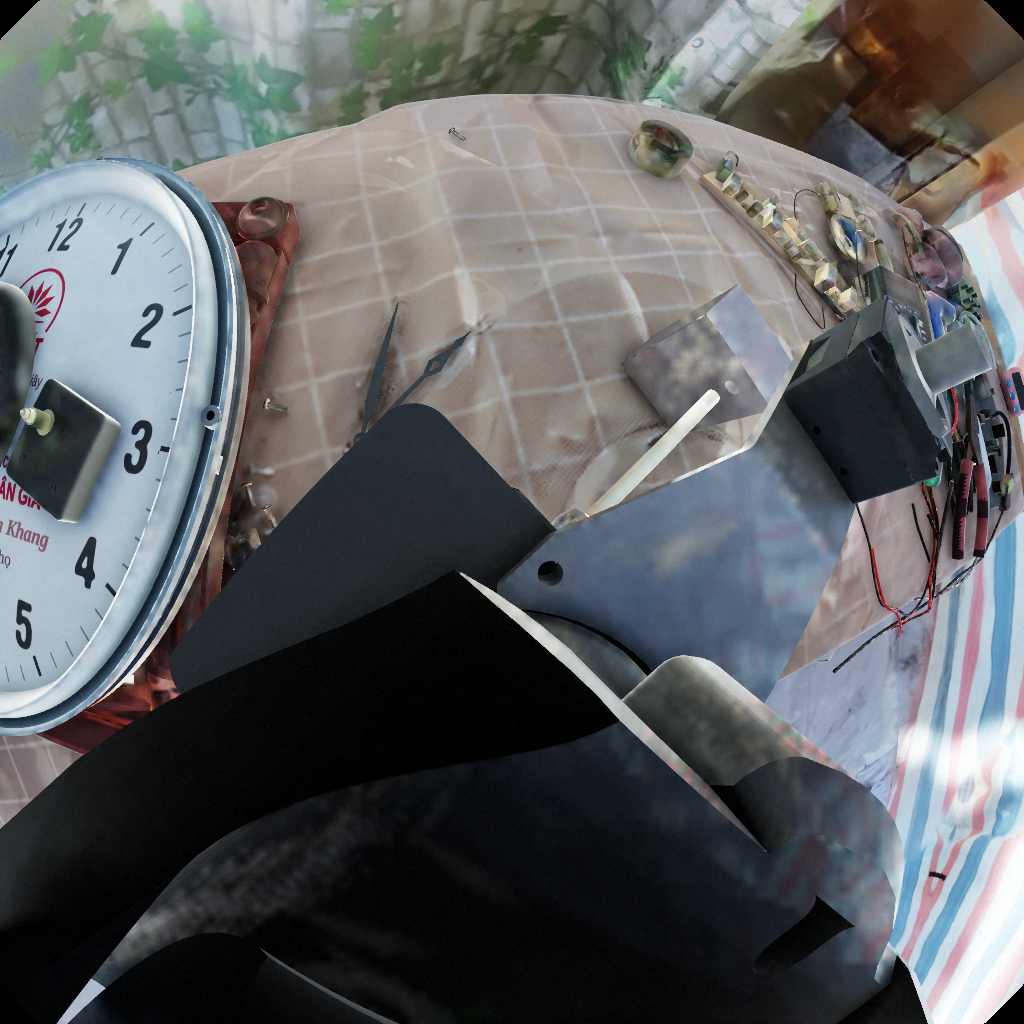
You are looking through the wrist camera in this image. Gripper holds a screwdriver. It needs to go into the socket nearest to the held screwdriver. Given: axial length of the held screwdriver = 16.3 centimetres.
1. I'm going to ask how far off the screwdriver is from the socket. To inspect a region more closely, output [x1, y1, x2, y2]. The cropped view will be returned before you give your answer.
[660, 350, 760, 450]
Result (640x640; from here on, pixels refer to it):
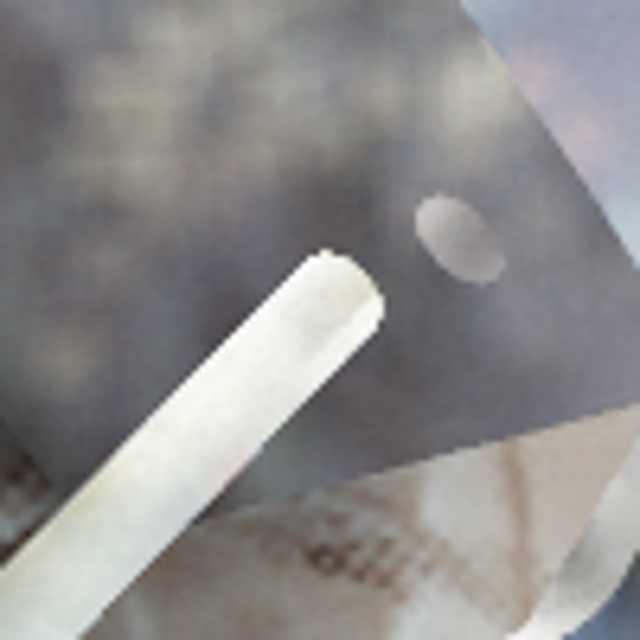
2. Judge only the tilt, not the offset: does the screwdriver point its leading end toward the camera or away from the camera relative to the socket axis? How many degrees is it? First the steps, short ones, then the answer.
If it were straight, the screwdriver would be seen about 51° from end-on
It's seen about 51° from end-on
Its back end leans 51 - 51 = 0°
Answer: 0°
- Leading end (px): (343, 290)
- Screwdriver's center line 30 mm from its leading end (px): (97, 566)
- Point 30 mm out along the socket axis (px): (229, 498)
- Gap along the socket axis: 10.8 mm
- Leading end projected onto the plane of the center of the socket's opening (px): (422, 204)
